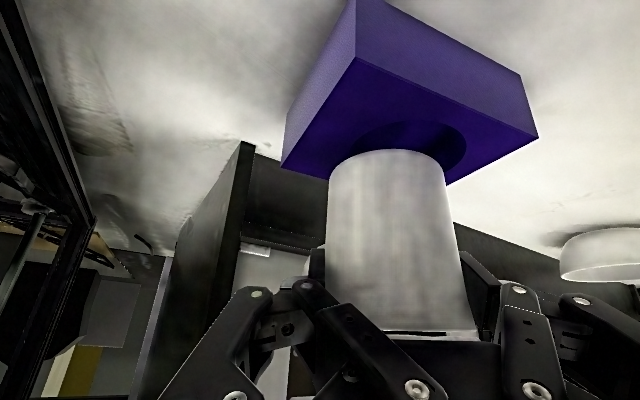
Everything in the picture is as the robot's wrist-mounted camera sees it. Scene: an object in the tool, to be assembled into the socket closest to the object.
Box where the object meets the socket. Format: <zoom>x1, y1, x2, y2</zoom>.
<zoom>180, 10, 530, 360</zoom>
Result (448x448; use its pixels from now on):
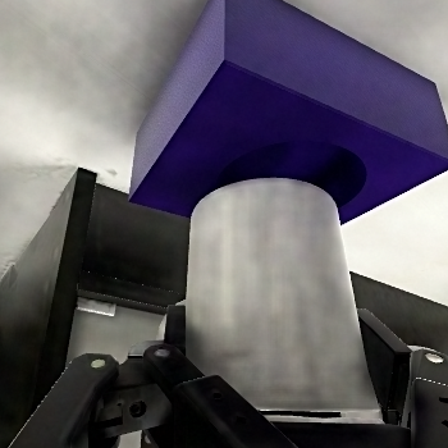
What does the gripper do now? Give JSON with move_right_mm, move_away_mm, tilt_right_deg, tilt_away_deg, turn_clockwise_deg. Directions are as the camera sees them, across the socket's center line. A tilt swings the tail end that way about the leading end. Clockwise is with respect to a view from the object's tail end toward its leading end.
{"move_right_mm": 12.2, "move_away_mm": 0.2, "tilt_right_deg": -1, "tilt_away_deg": -2, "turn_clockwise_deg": 0}
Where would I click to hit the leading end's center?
(260, 210)
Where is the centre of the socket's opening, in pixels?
(287, 188)
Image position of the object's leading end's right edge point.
(331, 204)
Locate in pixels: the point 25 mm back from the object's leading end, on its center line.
(264, 263)
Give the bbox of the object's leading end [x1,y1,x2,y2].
[194, 174, 331, 237]
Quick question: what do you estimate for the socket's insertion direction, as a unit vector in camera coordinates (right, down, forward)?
[0.05, -0.91, 0.41]
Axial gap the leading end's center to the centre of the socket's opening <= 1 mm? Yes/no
no
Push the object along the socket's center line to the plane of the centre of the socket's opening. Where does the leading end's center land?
(260, 190)
